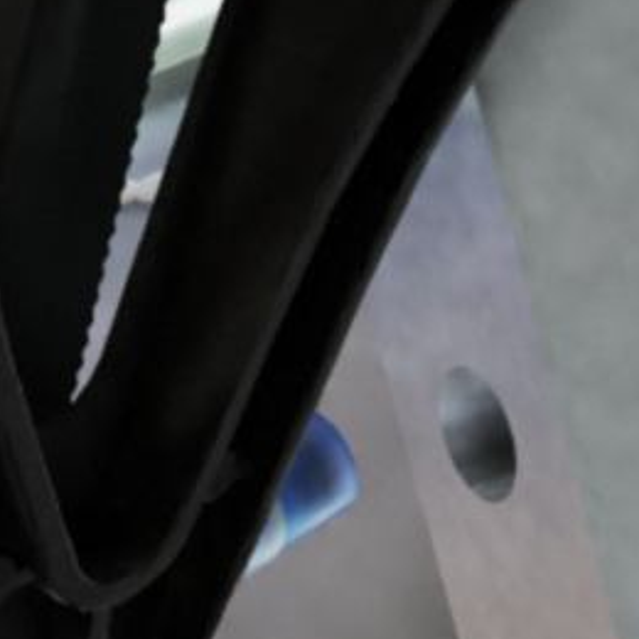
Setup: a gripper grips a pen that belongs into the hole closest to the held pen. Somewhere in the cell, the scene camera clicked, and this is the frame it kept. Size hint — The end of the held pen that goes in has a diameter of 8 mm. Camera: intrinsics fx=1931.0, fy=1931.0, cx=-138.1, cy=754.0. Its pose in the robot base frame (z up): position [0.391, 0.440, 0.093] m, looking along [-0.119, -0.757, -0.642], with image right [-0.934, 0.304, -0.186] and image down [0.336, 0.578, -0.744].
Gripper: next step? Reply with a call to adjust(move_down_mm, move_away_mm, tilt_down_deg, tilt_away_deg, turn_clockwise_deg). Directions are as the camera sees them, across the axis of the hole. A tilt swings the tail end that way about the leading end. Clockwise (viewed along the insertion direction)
adjust(2.0, 1.7, -10, 15, 0)
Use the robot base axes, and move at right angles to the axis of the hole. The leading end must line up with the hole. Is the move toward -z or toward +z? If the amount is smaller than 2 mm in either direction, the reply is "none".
-z
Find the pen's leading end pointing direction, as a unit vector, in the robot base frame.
[-0.95, -0.31, -0.02]
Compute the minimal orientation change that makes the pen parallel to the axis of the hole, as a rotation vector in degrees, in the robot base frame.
[0, 1, -18]
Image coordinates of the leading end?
(318, 457)
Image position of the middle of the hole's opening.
(476, 435)
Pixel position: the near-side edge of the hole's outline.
(509, 423)
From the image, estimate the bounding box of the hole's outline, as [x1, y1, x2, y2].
[438, 365, 516, 503]
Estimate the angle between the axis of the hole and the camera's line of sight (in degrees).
64 degrees
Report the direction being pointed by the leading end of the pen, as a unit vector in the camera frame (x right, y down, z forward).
[0.79, -0.49, 0.36]
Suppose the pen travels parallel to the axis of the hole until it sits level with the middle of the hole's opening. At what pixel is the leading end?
(478, 401)
